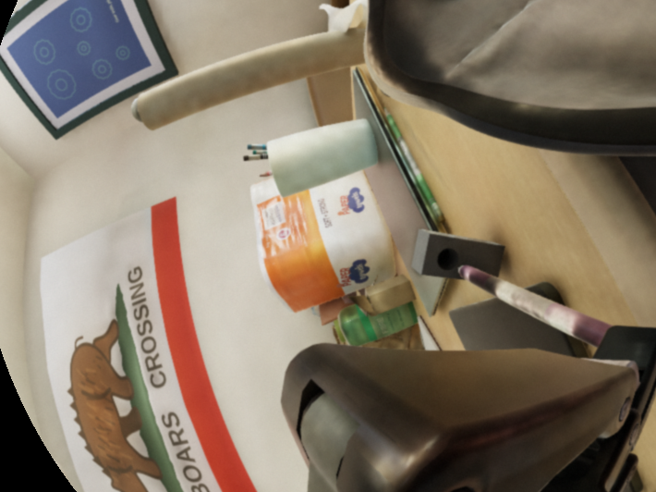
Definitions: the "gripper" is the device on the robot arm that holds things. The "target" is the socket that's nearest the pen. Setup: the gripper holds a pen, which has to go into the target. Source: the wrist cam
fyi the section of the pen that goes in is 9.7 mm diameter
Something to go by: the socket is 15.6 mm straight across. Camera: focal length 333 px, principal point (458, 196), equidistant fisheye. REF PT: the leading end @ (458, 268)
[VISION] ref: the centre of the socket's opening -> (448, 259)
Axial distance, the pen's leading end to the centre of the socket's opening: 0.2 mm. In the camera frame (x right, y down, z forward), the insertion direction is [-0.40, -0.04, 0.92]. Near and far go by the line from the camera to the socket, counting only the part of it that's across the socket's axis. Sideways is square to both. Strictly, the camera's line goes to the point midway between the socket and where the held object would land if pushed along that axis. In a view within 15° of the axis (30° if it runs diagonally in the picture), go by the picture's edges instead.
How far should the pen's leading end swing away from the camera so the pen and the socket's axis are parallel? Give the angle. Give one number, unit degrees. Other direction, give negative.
+1
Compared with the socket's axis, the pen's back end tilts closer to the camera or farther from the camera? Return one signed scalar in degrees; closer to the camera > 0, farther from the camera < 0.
-1
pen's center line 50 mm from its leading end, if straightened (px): (493, 287)
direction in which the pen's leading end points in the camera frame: [-0.43, -0.03, 0.90]
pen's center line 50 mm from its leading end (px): (495, 286)
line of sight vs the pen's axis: 29°
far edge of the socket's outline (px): (456, 264)
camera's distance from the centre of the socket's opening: 23.1 cm
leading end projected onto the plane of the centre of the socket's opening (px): (458, 267)
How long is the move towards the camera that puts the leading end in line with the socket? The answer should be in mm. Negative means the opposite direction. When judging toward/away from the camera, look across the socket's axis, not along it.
+10
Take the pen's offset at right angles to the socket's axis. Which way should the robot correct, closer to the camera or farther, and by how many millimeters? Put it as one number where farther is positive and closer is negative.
-10 mm
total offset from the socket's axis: 10 mm
